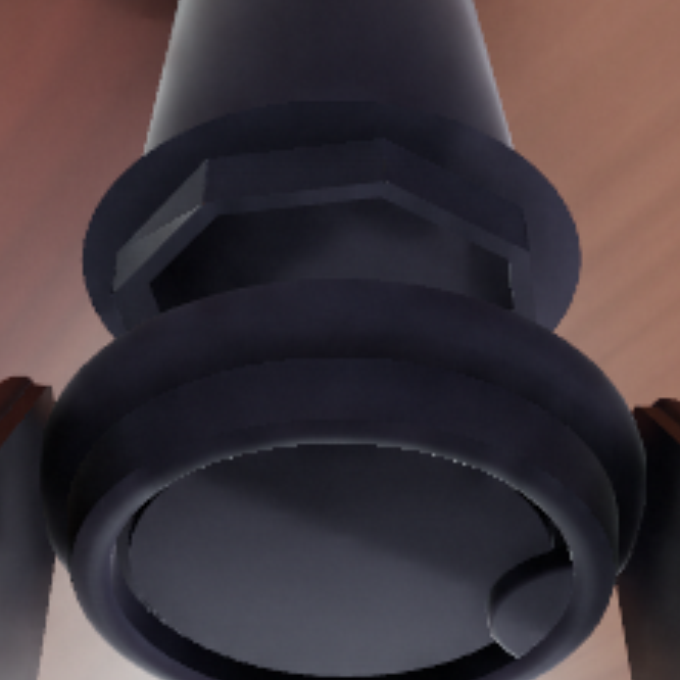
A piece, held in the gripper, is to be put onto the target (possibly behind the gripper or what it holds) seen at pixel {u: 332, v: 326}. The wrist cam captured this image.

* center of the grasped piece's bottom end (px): (338, 481)
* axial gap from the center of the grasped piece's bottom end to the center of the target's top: 15 mm
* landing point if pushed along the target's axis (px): (334, 287)
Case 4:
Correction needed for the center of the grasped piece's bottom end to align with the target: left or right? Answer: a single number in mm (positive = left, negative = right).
0
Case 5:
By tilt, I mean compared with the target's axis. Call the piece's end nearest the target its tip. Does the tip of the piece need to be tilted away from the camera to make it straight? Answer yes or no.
no
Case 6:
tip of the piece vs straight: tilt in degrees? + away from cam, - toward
+4°
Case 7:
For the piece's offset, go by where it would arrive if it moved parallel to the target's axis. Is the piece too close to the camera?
Yes.
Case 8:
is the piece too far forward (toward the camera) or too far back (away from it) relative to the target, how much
too far forward, 4 mm
